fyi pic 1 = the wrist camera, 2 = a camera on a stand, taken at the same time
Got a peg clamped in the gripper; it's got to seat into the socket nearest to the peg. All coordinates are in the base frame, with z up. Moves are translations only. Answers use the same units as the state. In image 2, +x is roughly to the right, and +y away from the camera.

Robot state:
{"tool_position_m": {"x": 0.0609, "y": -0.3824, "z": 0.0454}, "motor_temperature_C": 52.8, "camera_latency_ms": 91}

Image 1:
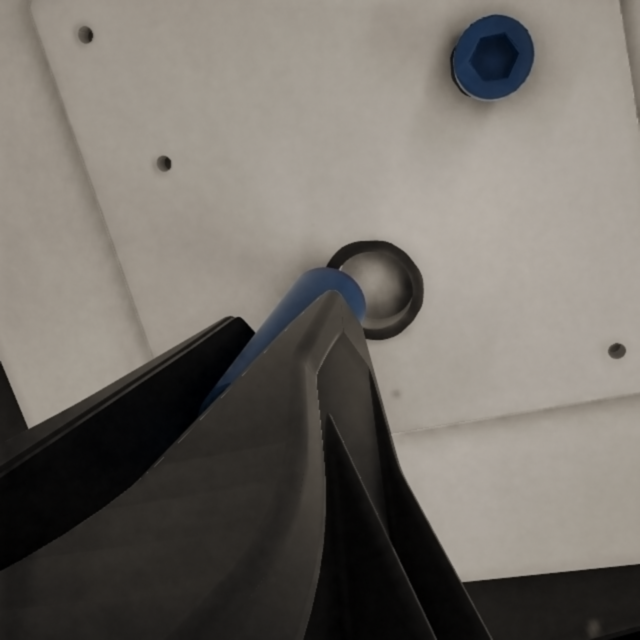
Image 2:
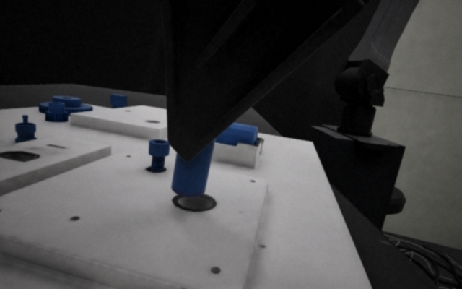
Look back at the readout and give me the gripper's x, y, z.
{"x": 0.0609, "y": -0.3824, "z": 0.0454}

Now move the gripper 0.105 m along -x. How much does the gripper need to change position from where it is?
{"x": -0.1050, "y": 0.0000, "z": 0.0000}

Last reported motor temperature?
52.8 C
